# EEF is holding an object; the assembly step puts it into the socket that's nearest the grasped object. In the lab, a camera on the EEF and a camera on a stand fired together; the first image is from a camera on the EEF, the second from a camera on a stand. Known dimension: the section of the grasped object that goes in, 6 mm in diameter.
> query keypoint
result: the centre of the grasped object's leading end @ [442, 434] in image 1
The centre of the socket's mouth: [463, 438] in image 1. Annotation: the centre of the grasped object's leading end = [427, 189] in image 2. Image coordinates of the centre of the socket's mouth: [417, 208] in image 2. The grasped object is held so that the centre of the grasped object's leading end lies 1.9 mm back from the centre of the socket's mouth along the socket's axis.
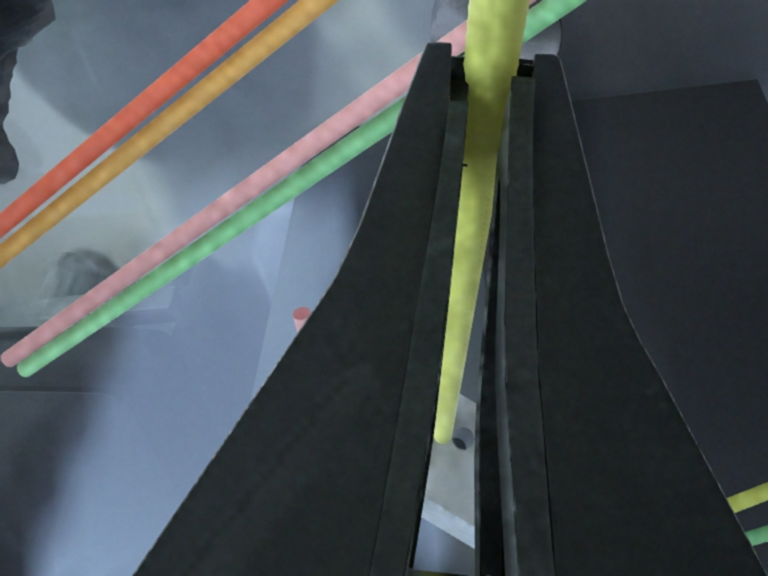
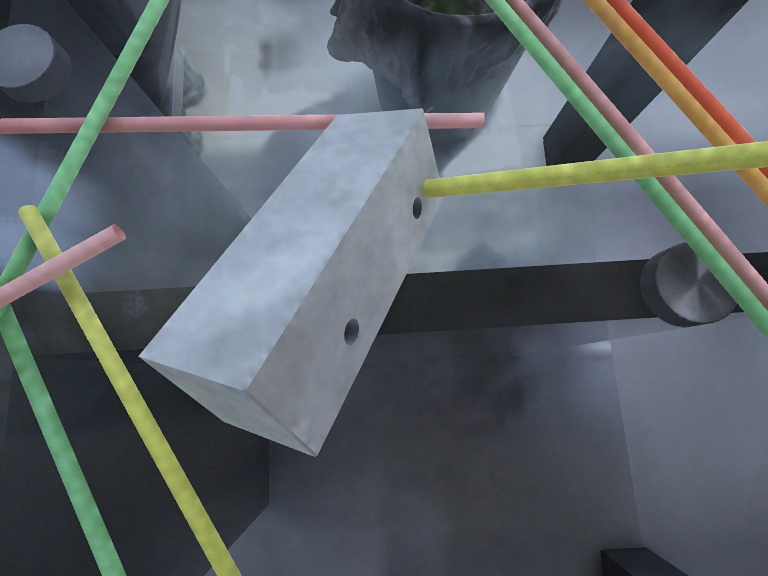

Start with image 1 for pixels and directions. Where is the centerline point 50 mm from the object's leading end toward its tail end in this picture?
[447, 398]

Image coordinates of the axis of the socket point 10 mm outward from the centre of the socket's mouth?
[468, 431]

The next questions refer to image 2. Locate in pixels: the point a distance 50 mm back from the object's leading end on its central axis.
[596, 171]

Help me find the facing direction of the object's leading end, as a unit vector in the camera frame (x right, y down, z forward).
[-0.89, -0.01, 0.46]

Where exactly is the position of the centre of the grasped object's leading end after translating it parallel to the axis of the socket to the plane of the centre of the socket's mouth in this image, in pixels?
[421, 188]

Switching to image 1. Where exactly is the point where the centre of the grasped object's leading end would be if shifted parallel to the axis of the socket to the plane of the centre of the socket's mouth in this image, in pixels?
[441, 435]

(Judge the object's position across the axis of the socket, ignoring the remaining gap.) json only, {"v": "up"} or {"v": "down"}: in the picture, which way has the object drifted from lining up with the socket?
{"v": "up"}

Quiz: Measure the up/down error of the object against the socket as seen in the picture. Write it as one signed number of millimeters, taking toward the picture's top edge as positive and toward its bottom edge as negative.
+0.7 mm

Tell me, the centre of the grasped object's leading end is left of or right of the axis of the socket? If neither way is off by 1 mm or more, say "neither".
left

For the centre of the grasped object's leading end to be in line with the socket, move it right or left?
right

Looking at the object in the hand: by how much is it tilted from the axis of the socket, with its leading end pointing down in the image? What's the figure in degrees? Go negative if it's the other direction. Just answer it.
-1

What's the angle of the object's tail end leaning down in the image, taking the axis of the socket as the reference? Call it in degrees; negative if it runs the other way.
1

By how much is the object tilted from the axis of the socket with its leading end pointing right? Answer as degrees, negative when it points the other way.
7

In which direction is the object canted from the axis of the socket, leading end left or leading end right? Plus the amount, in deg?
right, 7°
